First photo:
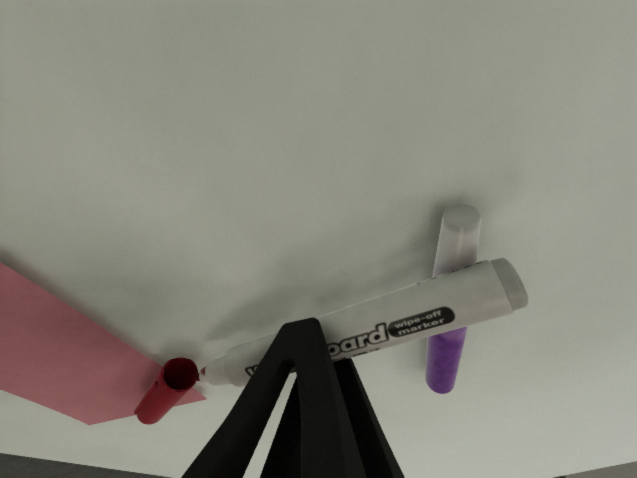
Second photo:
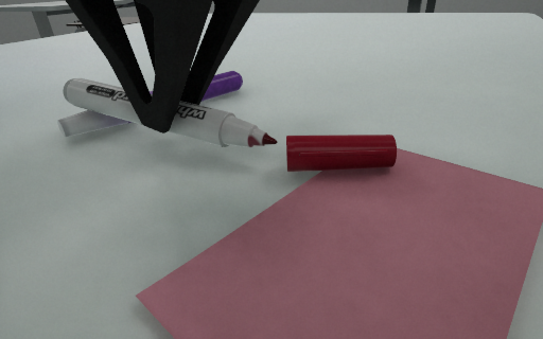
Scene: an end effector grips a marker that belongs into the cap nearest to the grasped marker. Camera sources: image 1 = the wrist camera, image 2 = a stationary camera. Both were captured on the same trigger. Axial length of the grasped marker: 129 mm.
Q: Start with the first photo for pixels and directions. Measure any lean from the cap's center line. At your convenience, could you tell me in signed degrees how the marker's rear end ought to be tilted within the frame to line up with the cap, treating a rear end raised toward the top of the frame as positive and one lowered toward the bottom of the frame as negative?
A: +2°

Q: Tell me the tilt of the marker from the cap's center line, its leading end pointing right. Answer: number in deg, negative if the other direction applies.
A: -24

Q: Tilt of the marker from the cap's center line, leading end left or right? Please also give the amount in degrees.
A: left, 24 degrees

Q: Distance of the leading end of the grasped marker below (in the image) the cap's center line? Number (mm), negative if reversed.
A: +2.4

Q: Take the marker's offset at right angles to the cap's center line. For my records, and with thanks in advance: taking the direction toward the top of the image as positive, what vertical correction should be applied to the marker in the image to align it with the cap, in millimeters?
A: +2.4 mm

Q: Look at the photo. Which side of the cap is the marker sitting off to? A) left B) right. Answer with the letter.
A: B

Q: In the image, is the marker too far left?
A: No

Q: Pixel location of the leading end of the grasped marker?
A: (194, 379)

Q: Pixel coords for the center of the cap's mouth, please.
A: (180, 373)

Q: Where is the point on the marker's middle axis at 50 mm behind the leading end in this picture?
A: (289, 350)

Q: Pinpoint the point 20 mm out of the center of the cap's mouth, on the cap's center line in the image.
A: (197, 353)

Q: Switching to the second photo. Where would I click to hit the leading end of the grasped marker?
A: (277, 142)

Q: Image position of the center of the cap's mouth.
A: (286, 153)

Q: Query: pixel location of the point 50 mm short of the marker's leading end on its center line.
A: (185, 118)

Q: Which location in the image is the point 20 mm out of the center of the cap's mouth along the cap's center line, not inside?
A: (240, 155)

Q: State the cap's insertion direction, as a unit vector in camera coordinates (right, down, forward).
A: [1.00, -0.02, -0.06]

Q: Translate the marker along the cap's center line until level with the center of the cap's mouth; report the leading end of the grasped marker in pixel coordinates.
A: (286, 142)

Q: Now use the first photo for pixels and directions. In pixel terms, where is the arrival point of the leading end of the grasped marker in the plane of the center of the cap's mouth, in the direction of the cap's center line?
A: (190, 382)

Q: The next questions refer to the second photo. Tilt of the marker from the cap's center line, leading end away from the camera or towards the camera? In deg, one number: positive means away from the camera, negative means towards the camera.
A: -19

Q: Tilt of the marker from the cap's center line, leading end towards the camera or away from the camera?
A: towards
